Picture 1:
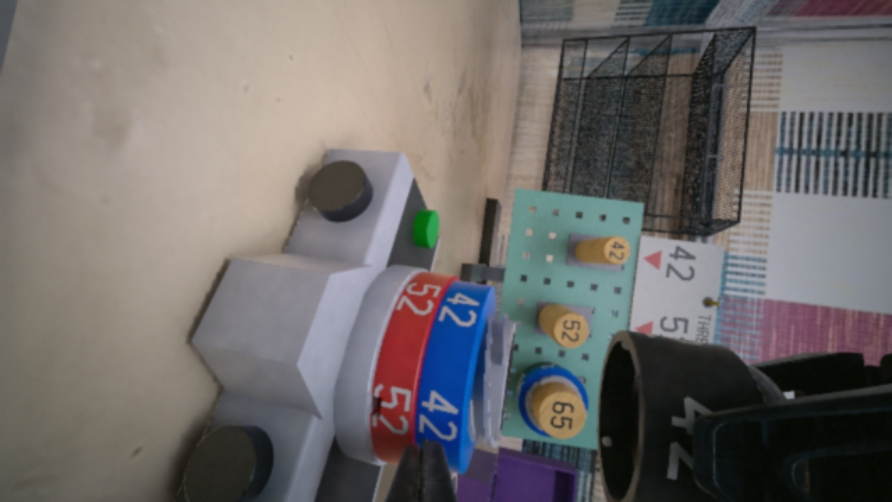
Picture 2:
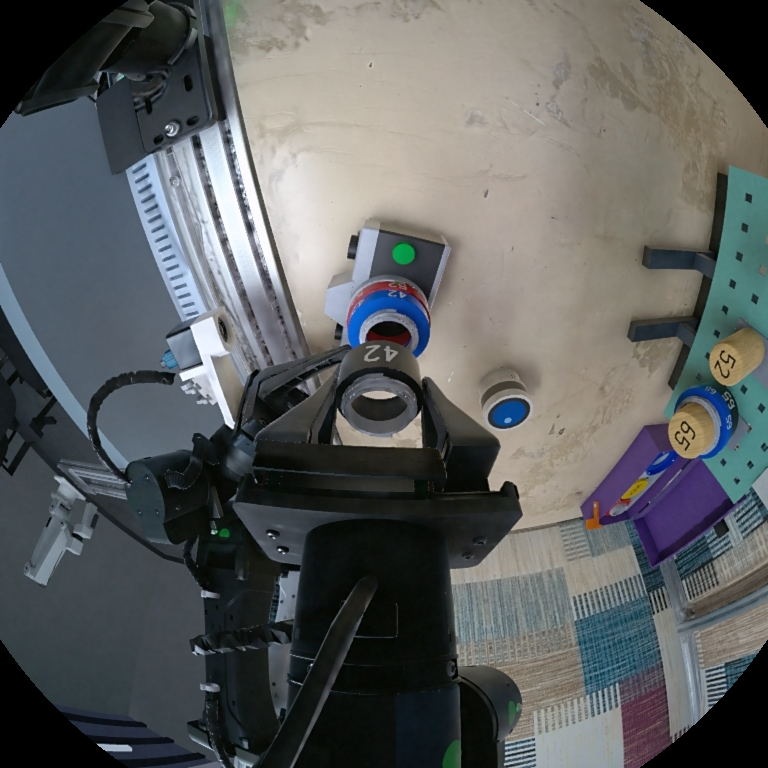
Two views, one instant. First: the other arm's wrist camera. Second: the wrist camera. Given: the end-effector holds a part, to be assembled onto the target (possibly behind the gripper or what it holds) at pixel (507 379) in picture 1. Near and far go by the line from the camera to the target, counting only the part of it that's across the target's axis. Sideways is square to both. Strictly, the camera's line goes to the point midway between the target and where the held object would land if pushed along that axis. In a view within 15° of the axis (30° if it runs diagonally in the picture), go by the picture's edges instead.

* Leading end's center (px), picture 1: (614, 414)
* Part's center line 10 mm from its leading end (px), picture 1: (651, 422)
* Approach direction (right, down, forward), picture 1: [-0.96, -0.12, 0.25]
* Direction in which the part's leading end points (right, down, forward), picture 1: [-0.97, -0.12, 0.23]
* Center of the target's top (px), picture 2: (388, 341)
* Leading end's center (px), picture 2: (380, 373)
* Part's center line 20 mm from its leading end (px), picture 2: (379, 394)
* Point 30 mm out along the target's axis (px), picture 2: (388, 367)
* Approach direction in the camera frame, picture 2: [0.02, -0.65, 0.76]
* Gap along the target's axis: 32.2 mm
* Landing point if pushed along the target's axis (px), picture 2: (381, 344)
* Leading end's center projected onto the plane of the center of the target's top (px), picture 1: (505, 391)
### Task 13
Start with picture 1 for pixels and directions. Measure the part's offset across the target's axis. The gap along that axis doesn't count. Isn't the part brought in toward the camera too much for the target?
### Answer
Yes
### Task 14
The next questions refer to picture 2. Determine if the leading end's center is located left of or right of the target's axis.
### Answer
Left
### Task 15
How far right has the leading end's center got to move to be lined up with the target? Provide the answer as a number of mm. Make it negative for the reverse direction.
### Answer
4.9
